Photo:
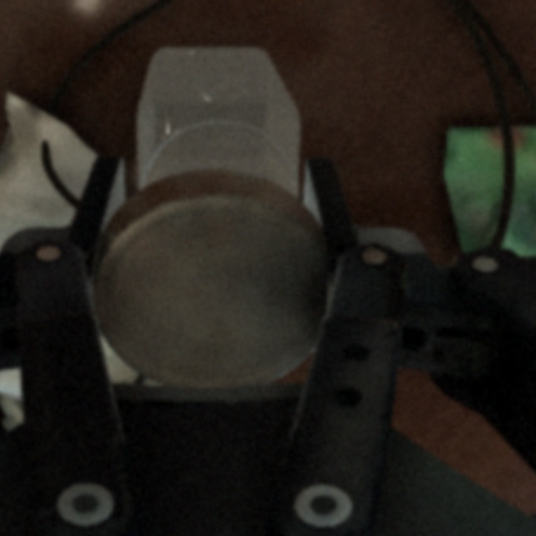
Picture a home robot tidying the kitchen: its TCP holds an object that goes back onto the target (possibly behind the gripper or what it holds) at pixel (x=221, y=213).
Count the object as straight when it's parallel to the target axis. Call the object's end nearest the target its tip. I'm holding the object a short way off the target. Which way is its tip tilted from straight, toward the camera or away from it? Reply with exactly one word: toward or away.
toward
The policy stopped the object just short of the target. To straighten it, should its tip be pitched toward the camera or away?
Its tip should be pitched away from the camera.
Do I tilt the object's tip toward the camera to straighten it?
No.
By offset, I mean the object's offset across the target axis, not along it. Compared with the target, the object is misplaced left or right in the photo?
Left
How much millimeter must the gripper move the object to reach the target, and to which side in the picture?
2.1 mm to the right
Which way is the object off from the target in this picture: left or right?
left
